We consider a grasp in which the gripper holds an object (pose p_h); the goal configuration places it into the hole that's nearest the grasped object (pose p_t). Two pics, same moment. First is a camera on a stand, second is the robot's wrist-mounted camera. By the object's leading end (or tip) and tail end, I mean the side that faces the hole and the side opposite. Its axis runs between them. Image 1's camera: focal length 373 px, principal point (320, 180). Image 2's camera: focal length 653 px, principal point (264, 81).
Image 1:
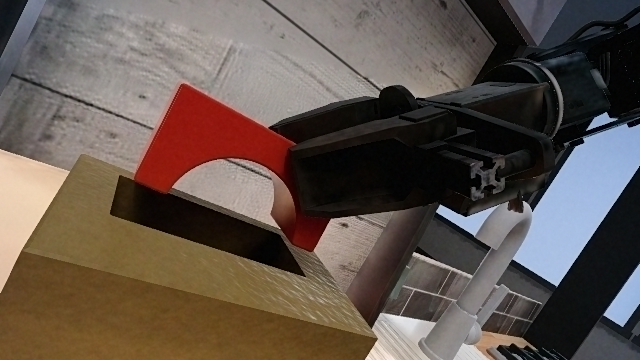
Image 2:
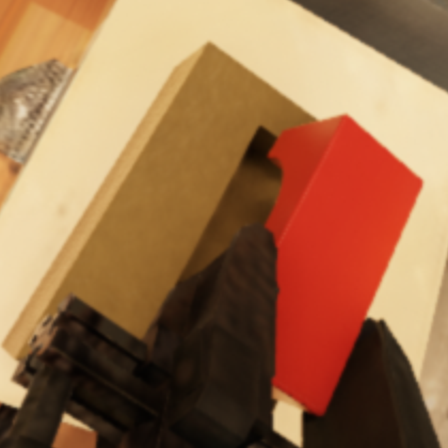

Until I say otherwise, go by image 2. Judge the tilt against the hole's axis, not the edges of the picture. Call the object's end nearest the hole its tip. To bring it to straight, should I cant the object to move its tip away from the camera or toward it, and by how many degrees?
Tip away from the camera, 2.6°

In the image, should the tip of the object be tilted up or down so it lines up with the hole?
down

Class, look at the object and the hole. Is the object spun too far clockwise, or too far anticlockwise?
clockwise

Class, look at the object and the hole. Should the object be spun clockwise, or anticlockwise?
anticlockwise

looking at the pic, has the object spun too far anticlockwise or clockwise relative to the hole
clockwise
